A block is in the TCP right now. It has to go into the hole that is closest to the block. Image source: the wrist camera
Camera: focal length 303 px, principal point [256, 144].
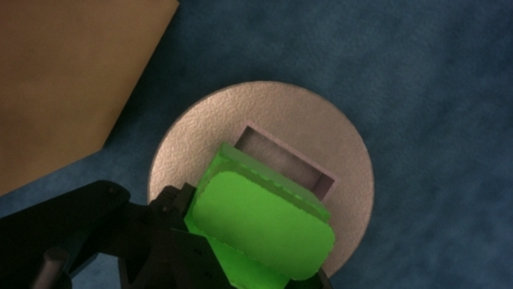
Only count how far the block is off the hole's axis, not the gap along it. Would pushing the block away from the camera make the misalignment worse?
Yes
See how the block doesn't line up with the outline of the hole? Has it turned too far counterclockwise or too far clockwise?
counterclockwise
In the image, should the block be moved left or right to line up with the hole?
Right
